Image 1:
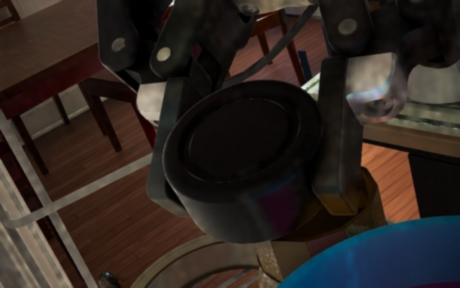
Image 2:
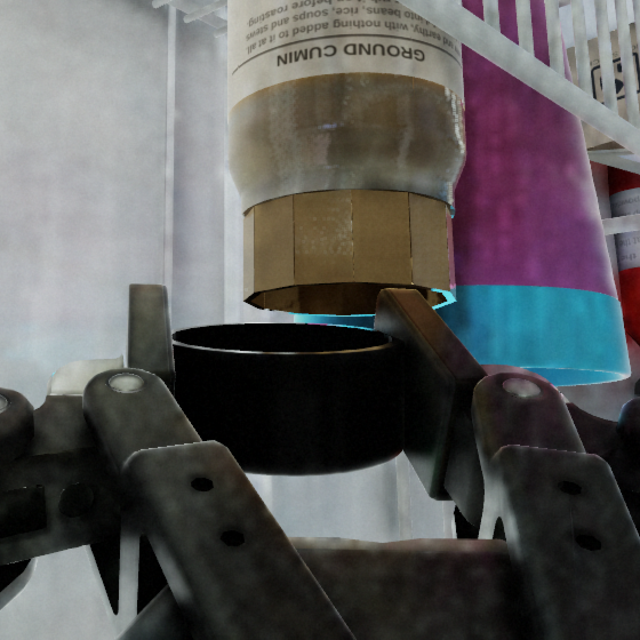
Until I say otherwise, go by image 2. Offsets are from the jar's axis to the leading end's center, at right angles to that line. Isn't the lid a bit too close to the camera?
Yes
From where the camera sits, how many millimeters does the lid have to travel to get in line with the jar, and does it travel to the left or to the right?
12.5 mm, to the right
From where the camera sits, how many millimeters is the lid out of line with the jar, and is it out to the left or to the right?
12.5 mm, to the left
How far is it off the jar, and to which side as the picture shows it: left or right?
12.5 mm to the left
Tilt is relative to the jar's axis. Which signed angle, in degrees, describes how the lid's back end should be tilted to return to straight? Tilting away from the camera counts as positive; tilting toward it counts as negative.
-14°
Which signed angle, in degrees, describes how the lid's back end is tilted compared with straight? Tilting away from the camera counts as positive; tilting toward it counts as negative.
+14°
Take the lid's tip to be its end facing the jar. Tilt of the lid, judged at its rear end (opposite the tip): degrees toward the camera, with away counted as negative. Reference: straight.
-14°
